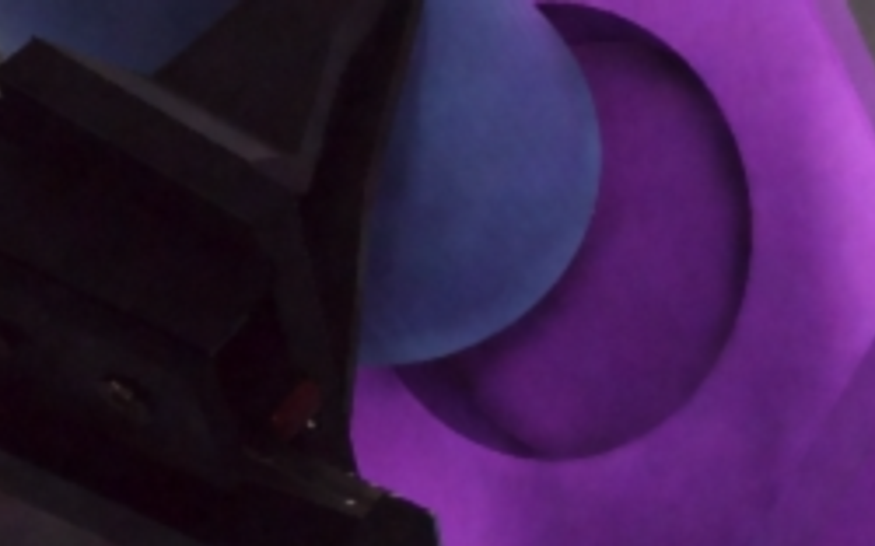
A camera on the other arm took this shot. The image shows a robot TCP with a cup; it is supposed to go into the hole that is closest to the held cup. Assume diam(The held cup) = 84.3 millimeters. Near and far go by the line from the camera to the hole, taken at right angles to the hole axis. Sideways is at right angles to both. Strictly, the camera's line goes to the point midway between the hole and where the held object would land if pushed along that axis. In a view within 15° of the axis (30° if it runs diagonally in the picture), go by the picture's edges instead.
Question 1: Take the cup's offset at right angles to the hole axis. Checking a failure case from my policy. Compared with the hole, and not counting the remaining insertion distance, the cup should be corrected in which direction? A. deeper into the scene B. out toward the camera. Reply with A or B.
B

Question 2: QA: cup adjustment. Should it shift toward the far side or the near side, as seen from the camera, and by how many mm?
Near side, 27.0 mm

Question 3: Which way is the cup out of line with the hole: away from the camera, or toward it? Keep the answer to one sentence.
It is out of line away from the camera.

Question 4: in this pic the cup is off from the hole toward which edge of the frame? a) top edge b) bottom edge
a

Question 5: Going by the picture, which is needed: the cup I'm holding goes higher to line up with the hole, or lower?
lower

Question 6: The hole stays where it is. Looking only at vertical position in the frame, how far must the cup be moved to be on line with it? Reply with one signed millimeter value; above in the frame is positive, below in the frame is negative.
-3.1 mm

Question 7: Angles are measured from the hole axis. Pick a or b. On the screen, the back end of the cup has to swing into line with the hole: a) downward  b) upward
a

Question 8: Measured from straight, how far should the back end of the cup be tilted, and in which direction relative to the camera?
13.1°, away from the camera
